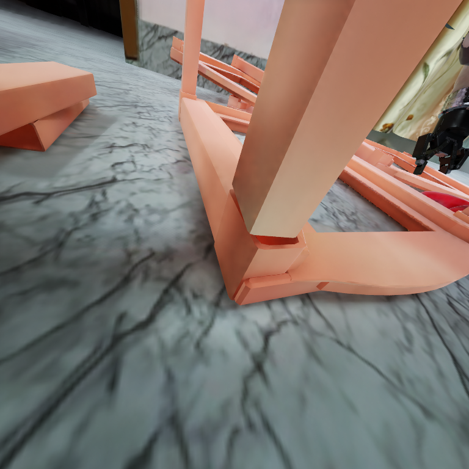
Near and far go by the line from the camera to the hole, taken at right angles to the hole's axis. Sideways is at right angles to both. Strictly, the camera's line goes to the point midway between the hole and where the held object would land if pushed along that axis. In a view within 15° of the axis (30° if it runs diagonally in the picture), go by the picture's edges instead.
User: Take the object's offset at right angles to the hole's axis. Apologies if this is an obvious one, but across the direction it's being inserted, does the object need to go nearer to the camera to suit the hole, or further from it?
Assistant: further
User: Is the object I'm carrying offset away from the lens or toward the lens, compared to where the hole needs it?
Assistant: It's offset toward the lens.
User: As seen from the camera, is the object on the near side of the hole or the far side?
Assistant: near
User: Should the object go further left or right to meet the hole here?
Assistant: right
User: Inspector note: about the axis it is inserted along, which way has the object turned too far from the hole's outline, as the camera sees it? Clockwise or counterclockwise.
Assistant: clockwise
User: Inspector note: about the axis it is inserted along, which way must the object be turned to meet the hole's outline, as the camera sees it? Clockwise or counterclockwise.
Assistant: counterclockwise
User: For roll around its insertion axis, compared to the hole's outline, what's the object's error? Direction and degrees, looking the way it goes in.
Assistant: Clockwise 7°
